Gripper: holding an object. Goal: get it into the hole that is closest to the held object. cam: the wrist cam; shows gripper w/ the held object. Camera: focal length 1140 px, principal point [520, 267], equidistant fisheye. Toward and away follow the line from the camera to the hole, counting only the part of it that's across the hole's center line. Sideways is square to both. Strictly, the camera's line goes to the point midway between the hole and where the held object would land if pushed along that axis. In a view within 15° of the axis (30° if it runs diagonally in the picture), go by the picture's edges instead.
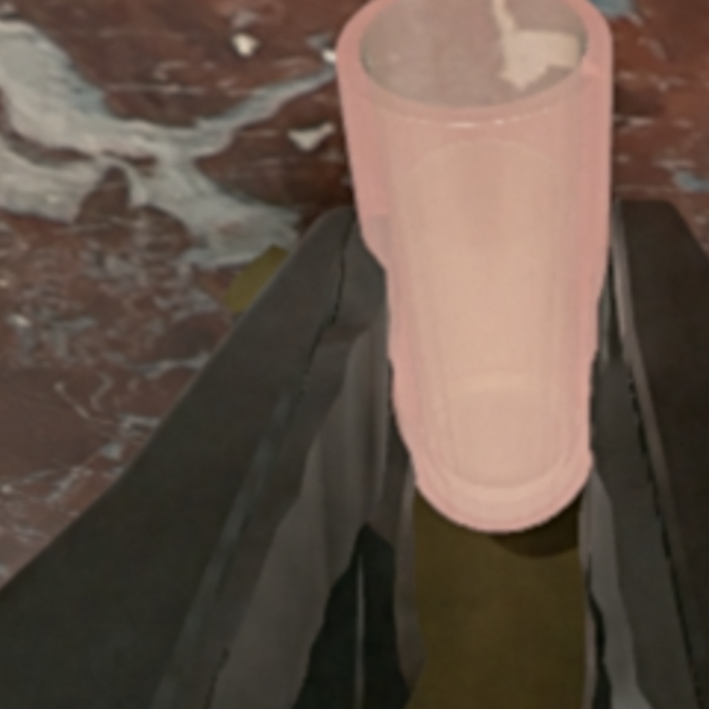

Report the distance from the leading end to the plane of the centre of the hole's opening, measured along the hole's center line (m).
0.0095
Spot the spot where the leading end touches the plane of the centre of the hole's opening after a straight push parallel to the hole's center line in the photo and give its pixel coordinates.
[558, 508]
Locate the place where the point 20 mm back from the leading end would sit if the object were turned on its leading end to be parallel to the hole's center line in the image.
[345, 287]
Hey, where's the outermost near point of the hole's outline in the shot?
[607, 526]
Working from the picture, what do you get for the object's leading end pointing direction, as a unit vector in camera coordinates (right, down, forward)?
[0.03, 0.70, 0.71]
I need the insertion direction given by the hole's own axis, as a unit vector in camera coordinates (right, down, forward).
[0.47, 0.61, 0.64]
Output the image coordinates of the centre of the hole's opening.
[554, 473]
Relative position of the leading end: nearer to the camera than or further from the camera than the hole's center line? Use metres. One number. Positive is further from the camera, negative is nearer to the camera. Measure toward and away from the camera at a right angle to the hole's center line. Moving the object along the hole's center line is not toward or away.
-0.0030
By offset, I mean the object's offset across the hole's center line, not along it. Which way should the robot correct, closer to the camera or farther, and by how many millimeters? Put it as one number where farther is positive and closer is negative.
+3.0 mm
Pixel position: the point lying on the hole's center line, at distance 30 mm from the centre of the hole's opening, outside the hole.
[343, 244]
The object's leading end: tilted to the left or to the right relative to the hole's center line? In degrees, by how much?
22 degrees left
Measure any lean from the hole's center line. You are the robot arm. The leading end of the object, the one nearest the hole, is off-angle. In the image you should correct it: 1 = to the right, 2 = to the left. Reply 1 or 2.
1
